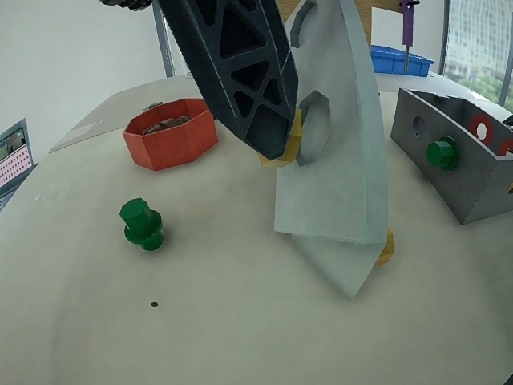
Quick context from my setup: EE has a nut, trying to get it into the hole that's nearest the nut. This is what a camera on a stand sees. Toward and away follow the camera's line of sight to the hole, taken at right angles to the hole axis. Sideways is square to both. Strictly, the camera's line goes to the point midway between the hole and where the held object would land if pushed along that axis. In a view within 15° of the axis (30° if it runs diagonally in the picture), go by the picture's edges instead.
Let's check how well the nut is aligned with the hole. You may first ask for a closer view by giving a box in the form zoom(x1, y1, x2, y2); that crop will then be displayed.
zoom(230, 40, 410, 220)
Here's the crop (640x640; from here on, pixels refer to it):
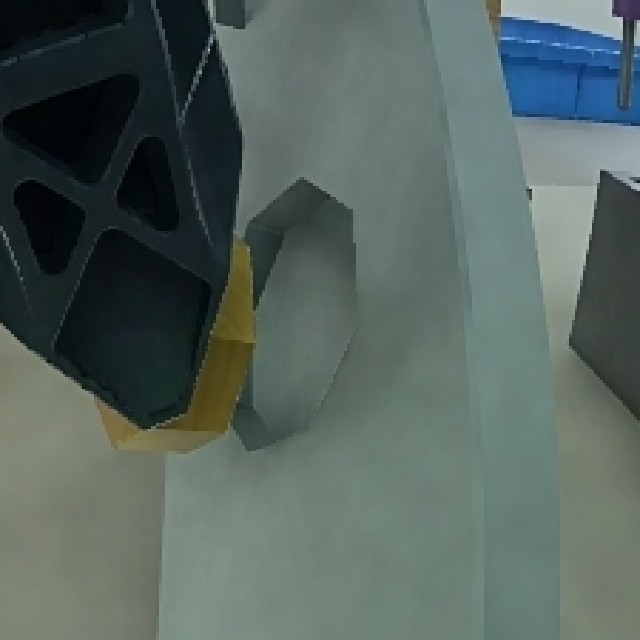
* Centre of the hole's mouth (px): [276, 313]
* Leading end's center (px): [204, 334]
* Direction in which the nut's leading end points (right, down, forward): [0.96, 0.03, 0.27]
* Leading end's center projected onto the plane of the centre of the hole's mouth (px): [268, 348]
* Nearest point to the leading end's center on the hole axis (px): [212, 298]
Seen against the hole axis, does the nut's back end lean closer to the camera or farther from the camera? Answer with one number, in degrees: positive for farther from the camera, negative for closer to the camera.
2
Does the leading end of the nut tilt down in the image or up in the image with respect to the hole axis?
Up
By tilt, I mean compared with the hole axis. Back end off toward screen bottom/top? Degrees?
Toward screen bottom, 5°
